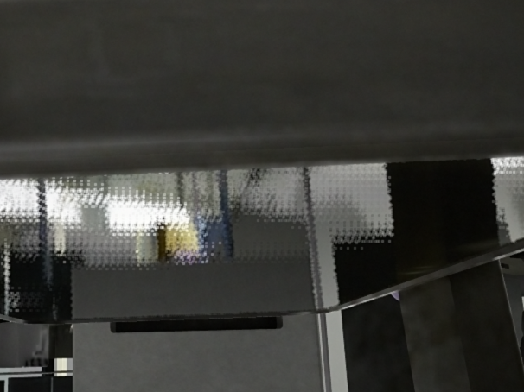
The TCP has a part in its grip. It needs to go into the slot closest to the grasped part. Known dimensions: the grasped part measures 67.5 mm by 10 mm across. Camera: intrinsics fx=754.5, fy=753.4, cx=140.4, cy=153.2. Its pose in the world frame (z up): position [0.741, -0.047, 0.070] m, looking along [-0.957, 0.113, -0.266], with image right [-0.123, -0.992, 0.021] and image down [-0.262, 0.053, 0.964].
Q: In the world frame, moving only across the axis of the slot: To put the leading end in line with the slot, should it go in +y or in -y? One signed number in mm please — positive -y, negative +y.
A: 5
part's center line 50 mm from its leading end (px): [171, 272]
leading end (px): [174, 298]
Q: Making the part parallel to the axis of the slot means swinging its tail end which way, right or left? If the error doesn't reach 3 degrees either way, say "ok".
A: ok
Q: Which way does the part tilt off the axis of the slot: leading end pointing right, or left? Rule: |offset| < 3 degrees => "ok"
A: ok
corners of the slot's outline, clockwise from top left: [109, 303], [281, 298], [283, 328], [110, 333]
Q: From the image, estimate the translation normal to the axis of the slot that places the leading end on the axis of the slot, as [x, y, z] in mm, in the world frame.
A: [-0.3, -5.3, -4.1]
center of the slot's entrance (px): [195, 315]
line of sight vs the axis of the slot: 3 degrees
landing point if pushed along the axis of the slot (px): [182, 326]
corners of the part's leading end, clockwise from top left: [44, 281], [303, 271], [307, 315], [44, 324]
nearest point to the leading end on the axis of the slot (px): [197, 278]
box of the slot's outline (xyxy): [109, 298, 283, 333]
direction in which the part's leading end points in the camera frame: [0.05, 0.27, 0.96]
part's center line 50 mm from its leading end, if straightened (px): [166, 272]
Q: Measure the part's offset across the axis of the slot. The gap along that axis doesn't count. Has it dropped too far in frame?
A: Yes
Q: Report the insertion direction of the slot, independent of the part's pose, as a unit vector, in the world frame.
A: [-1.00, 0.06, 0.00]
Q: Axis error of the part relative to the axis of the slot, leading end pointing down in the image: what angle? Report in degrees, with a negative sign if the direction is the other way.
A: 0
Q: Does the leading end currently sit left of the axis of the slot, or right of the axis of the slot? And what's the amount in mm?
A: left, 5 mm
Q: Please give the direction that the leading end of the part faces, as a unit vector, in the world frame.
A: [-1.00, 0.07, 0.00]
